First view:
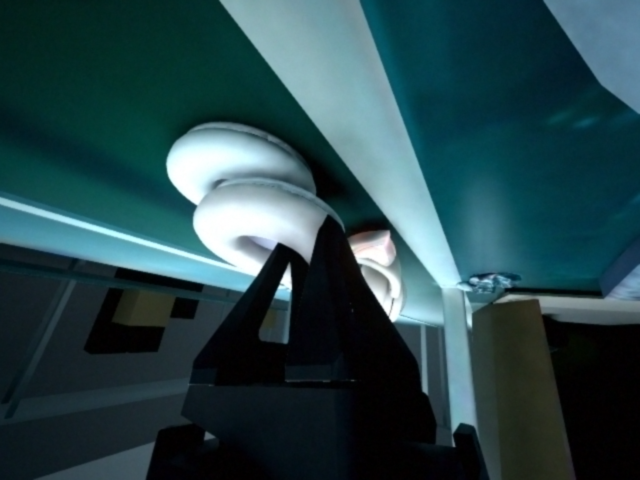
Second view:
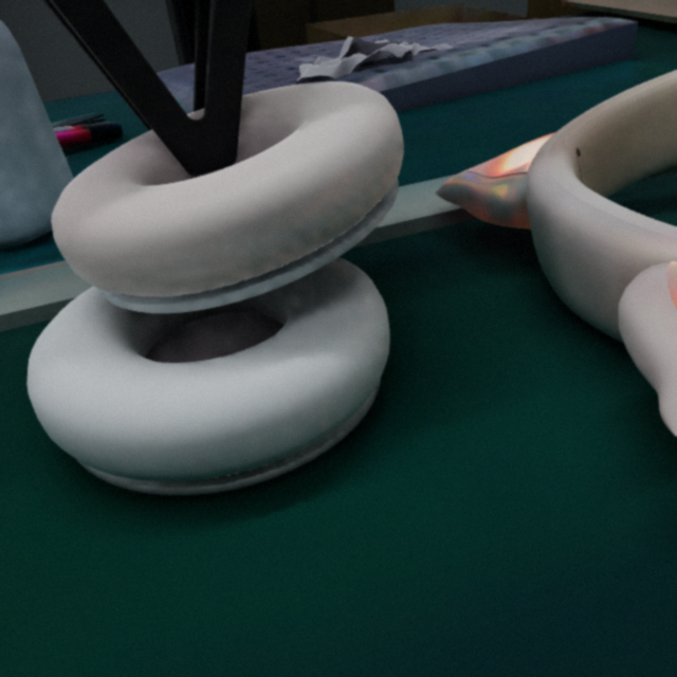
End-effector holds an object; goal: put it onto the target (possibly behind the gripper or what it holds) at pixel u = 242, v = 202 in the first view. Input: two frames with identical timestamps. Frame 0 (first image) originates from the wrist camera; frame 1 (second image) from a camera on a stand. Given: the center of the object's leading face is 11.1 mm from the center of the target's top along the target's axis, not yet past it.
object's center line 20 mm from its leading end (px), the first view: (271, 250)

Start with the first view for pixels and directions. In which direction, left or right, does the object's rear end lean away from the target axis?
left
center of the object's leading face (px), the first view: (279, 224)
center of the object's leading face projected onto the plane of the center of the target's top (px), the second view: (254, 259)
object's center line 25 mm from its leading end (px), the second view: (214, 140)
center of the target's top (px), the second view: (203, 305)
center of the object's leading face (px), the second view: (247, 224)

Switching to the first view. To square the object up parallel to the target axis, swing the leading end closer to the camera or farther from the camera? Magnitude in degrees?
closer, 7.1°
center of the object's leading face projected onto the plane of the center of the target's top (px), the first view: (282, 209)

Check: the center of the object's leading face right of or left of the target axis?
right
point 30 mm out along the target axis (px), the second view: (176, 196)
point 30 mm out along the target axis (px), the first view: (231, 244)
